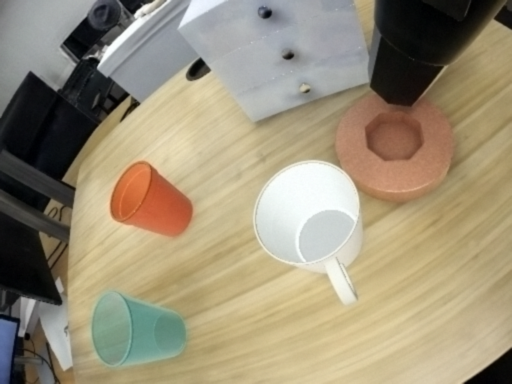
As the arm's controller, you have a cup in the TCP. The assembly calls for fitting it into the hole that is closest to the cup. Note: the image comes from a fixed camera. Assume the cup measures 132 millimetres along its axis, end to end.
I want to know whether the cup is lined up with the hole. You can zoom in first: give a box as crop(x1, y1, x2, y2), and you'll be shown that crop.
crop(262, 0, 512, 250)
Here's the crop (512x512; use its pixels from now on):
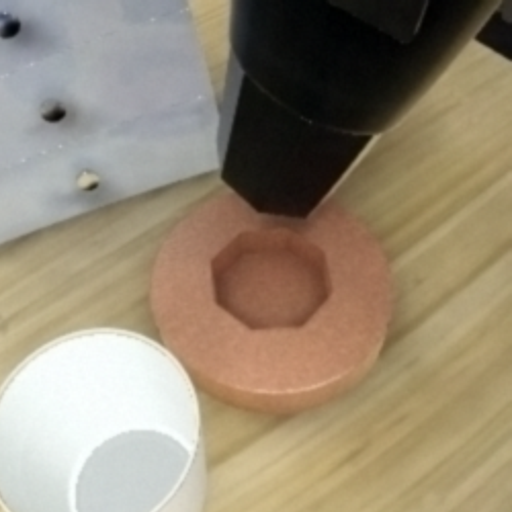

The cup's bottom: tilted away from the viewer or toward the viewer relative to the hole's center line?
away

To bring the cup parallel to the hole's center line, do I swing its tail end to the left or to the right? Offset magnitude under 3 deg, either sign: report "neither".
left

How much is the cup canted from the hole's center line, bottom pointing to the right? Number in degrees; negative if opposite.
-20

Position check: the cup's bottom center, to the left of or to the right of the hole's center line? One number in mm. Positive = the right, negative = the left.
+6.0

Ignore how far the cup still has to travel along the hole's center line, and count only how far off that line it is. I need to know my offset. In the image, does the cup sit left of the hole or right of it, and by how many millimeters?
Right of it, 6.0 mm

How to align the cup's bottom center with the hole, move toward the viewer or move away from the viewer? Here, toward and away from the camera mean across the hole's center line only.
toward
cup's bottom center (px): (274, 166)
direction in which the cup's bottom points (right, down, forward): [0.17, 0.21, 0.96]
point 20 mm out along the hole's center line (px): (268, 247)
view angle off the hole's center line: 37 deg
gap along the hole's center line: 44.5 mm
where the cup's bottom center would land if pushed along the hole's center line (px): (280, 235)
